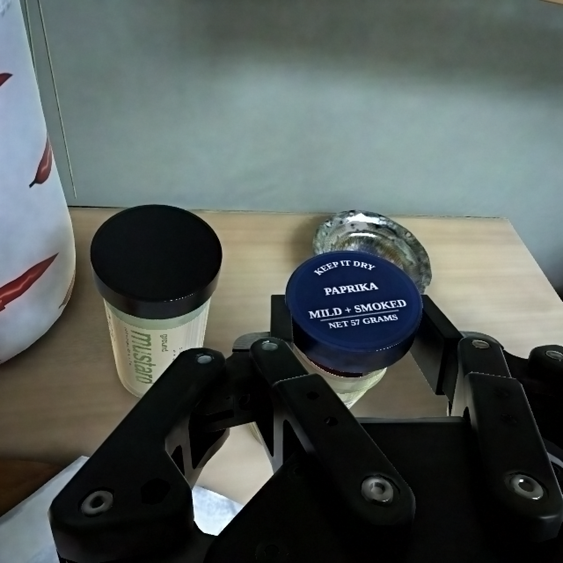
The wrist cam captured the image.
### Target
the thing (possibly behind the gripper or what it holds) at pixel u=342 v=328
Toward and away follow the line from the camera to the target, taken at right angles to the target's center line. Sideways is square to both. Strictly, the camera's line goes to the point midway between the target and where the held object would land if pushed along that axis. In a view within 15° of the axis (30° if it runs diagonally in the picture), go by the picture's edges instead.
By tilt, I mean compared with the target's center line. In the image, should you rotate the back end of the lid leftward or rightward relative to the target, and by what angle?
Rightward, 14°

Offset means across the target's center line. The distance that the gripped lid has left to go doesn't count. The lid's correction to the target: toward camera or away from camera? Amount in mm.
Toward camera, 0.9 mm.

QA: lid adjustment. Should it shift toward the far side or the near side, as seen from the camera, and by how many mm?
Near side, 0.9 mm
